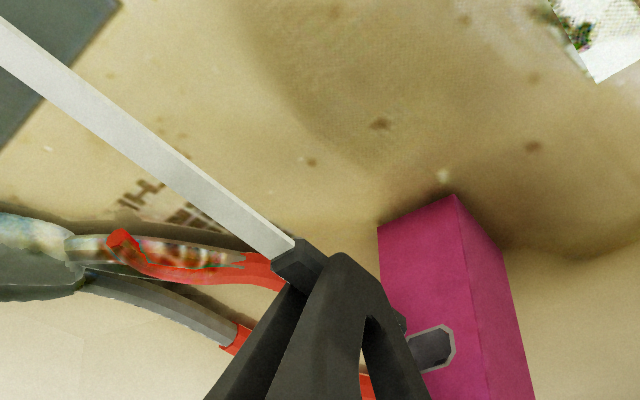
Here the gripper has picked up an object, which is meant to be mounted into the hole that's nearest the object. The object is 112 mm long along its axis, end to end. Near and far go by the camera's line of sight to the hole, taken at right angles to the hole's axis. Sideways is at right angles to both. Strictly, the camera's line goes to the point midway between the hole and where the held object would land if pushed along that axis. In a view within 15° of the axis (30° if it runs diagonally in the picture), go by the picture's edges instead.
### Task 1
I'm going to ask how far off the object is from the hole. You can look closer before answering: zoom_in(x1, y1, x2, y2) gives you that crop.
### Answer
zoom_in(340, 260, 480, 400)
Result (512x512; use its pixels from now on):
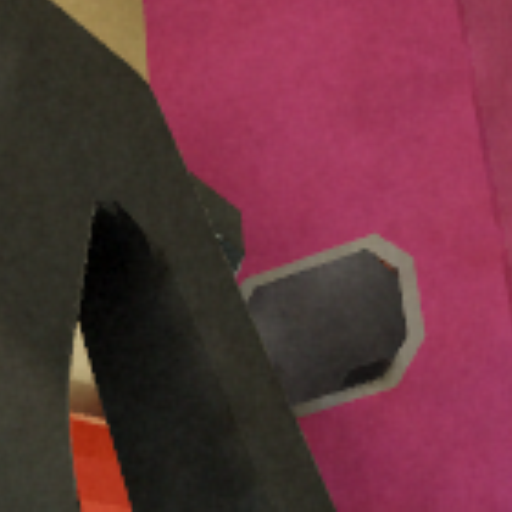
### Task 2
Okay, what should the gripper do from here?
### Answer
Tilt the object's tail end 2.9° up in the image and 4.0° closer to the camera, pivoting on its leading end. Move the object 2 mm up in the image. Then slide it straight in.
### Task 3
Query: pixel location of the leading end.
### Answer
(196, 269)
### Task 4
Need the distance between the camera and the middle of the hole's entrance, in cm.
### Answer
16.7 cm
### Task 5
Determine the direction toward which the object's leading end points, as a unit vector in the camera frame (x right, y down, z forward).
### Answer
[0.65, 0.54, 0.54]
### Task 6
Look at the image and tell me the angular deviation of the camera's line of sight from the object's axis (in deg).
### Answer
45.6°
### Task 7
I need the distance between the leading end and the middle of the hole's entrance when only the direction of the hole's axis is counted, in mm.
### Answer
13 mm
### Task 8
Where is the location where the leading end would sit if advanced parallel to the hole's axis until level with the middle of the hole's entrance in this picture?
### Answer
(299, 357)
